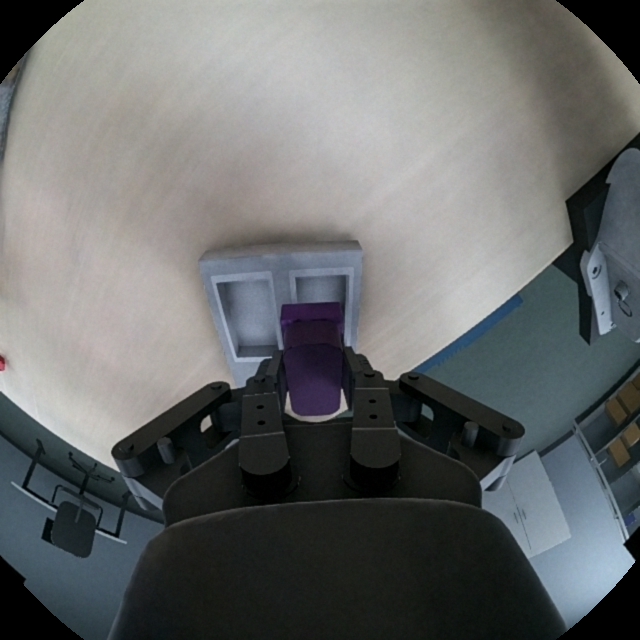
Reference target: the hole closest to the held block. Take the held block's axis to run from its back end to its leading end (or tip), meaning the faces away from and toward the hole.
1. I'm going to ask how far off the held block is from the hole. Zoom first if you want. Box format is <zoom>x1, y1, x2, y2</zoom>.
<zoom>210, 240, 420, 450</zoom>
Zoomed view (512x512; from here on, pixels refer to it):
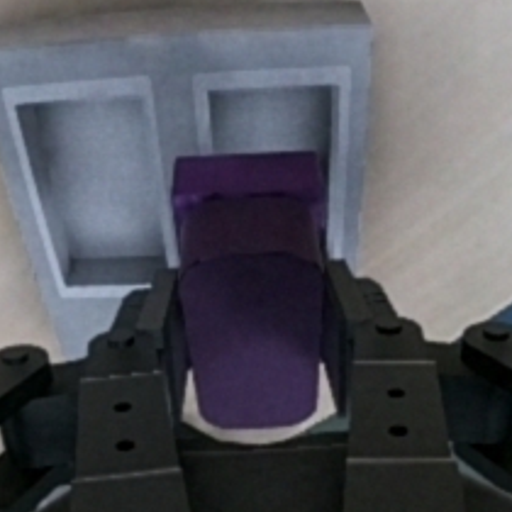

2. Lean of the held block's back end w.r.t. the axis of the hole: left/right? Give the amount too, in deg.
0°

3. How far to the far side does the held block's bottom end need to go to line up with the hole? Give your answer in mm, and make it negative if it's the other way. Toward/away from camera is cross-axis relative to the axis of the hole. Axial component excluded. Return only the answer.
-2.5

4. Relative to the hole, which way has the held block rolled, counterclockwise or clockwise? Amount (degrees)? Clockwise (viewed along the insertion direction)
Clockwise, 1°
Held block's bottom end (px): (249, 256)
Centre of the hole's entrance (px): (274, 192)
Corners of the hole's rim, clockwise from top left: (203, 90), (340, 84), (332, 275), (221, 281)
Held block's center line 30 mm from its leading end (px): (254, 349)
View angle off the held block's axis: 43°
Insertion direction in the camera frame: [-0.05, -0.59, 0.80]
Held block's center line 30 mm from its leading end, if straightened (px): (254, 347)
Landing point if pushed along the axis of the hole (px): (247, 202)
